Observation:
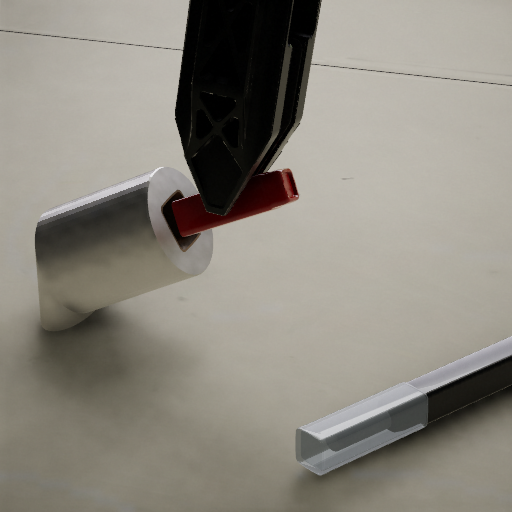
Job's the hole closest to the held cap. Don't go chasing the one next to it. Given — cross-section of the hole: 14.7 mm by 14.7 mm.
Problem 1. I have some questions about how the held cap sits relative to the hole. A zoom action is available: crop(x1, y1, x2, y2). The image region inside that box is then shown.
crop(120, 150, 320, 350)
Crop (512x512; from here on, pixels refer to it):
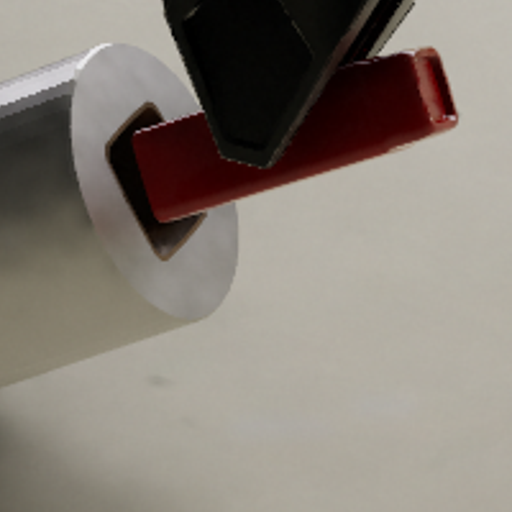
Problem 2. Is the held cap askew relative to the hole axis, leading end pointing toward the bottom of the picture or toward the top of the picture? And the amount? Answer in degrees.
up, 2 degrees
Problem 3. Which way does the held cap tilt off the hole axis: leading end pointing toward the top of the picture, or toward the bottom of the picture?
up
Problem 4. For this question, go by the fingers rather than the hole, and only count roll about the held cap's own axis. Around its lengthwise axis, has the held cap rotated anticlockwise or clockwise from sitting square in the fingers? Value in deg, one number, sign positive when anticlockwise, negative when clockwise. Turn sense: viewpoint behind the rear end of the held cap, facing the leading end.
-9
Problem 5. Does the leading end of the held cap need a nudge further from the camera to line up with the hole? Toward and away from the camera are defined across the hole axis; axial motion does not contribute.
yes
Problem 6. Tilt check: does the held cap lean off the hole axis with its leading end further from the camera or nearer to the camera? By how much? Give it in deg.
nearer, 5 degrees
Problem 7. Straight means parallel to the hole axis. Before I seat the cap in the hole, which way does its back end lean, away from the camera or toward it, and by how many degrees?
Away from the camera, by 5 degrees.
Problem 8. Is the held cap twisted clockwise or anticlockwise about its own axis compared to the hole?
clockwise
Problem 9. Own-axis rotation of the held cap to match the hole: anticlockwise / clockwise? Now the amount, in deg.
anticlockwise, 18 degrees
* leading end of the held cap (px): [161, 174]
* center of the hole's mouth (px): [156, 180]
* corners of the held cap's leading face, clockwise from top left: [127, 132], [168, 123], [195, 214], [155, 225]
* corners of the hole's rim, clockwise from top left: [151, 99], [208, 209], [161, 262], [103, 151]
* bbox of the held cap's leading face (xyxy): [127, 123, 195, 225]
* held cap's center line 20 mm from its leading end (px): [316, 125]
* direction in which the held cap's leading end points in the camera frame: [-0.88, 0.26, 0.40]
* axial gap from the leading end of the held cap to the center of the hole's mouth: 4.8 mm
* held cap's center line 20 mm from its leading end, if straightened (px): [307, 121]
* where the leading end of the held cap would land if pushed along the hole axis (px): [127, 186]
